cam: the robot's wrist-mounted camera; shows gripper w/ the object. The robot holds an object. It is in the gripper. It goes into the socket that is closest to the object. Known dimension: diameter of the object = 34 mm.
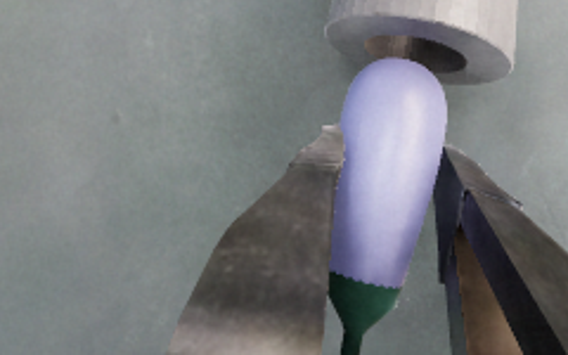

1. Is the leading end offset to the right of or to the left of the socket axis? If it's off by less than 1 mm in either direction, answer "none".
Left
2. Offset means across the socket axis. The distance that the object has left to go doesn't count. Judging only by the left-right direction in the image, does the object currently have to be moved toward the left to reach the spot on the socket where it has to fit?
No
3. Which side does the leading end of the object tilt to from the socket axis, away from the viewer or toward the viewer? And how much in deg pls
Away, 1°
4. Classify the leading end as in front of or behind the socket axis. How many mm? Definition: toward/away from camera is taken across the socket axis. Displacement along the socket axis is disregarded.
Can't tell exactly from this view: somewhere between 2 mm in front and 10 mm behind. A closer look or another angle would help.
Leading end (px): x=403, y=61
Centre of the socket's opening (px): x=414, y=55
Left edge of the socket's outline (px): x=364, y=45
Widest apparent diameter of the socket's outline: 105 px
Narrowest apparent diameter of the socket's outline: 33 px
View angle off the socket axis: 72°
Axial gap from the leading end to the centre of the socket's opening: 2 mm
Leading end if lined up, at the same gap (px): x=413, y=61
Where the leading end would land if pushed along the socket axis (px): x=404, y=55
